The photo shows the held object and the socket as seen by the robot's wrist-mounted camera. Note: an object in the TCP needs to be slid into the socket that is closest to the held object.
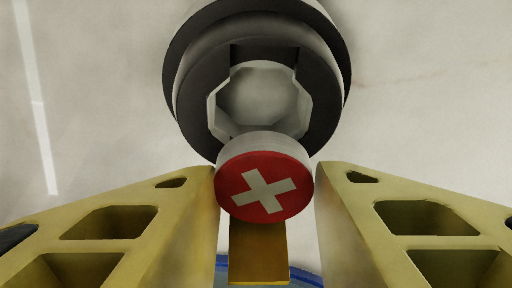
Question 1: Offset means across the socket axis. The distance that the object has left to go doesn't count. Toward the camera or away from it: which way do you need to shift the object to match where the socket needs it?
Toward

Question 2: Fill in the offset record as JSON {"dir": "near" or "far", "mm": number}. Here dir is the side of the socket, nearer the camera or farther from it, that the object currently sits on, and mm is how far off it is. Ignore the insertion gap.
{"dir": "far", "mm": 8.2}

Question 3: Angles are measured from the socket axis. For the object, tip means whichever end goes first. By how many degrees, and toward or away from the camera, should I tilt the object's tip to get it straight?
2 degrees, toward the camera.

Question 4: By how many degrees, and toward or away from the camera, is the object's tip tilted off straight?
2 degrees, away from the camera.

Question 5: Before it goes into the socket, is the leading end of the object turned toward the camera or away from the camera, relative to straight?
away

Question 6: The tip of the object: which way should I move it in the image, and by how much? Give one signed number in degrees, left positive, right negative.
3°

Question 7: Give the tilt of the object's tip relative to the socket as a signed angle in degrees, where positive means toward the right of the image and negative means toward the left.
+3°
